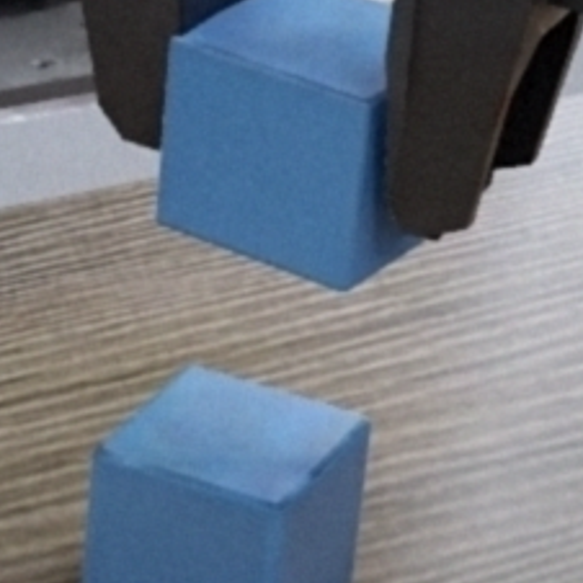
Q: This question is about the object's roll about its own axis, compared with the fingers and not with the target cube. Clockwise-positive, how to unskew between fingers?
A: -7°

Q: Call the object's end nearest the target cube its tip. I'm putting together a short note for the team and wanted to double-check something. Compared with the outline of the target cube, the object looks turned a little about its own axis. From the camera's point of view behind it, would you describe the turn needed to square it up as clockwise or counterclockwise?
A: Counterclockwise

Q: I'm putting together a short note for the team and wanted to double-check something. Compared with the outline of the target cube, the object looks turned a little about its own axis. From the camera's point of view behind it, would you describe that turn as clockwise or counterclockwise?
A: Clockwise

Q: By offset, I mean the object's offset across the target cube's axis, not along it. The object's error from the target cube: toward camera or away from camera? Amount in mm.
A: Toward camera, 2.5 mm.

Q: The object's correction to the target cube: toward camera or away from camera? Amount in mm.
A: Away from camera, 2.5 mm.

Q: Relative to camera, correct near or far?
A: Far

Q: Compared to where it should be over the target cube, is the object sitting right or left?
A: right
